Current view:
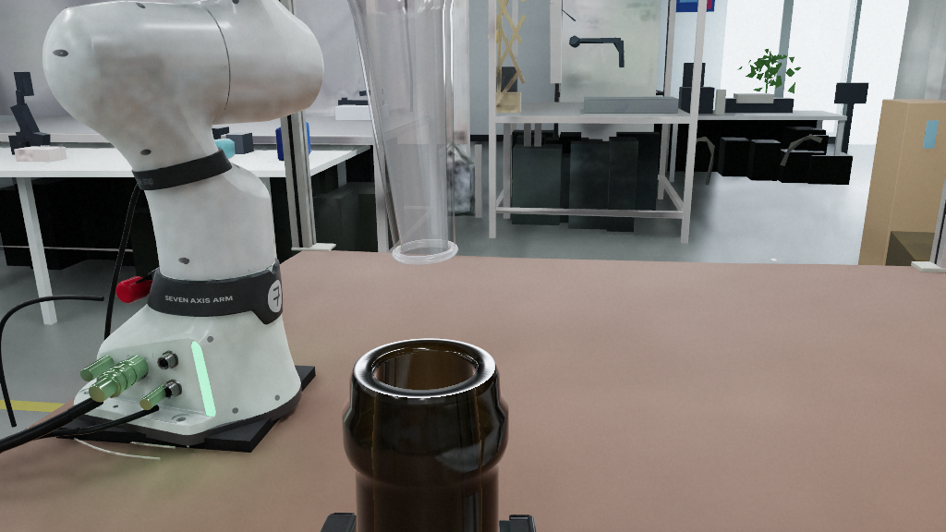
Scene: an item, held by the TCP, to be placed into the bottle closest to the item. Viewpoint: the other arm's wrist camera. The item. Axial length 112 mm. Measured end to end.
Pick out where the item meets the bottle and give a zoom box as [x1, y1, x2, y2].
[180, 30, 600, 450]
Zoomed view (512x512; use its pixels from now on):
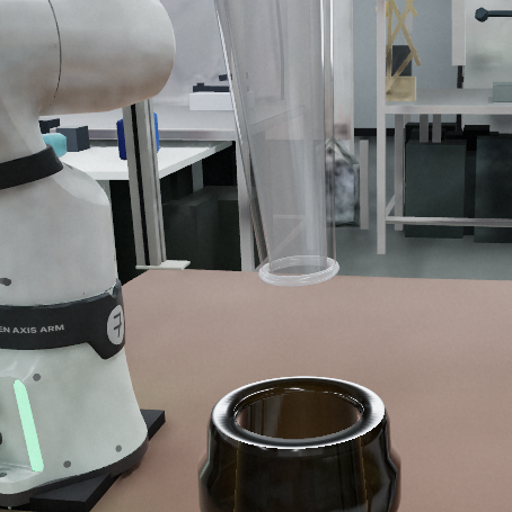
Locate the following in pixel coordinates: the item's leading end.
(299, 275)
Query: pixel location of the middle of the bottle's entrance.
(298, 409)
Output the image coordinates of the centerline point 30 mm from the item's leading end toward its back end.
(280, 74)
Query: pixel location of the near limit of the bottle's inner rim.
(299, 437)
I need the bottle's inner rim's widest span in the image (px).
126 px
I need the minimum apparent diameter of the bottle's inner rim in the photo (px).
52 px
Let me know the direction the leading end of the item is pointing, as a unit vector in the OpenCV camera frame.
[0.07, 0.95, 0.31]
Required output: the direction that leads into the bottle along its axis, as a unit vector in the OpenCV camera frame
[0.01, 0.96, 0.28]
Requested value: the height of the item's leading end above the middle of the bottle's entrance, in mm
22 mm
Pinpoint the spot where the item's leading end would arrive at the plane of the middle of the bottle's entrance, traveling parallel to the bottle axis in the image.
(303, 409)
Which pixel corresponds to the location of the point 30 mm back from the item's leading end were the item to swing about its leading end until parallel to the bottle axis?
(293, 73)
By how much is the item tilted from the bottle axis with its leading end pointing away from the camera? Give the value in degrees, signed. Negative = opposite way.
2
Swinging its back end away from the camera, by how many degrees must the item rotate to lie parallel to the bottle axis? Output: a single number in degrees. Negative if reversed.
2
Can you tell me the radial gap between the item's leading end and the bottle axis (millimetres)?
1 mm
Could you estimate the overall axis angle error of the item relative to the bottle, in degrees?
4°
